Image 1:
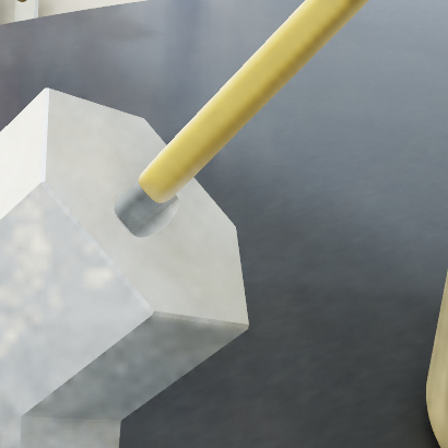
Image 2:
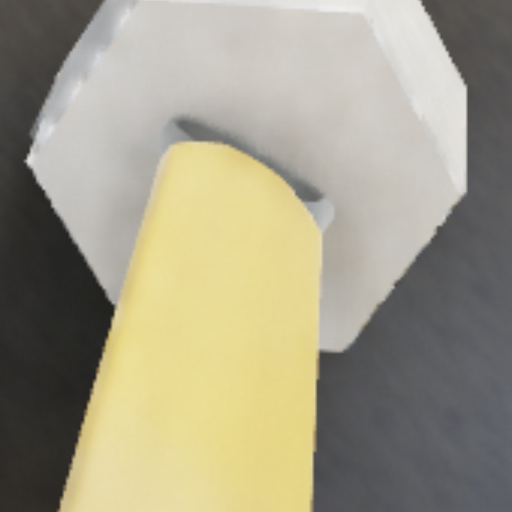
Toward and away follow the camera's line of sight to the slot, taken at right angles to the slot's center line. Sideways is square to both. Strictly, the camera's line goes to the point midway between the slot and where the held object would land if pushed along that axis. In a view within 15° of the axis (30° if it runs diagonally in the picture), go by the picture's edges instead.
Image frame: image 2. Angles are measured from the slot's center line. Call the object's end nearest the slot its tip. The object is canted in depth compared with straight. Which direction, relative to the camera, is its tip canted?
Away from the camera
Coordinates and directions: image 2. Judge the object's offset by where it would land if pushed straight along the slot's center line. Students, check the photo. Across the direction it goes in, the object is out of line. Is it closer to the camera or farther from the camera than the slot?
Closer
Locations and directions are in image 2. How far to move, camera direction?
1.8 mm away from the camera.
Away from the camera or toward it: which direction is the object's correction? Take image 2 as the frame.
Away from the camera.
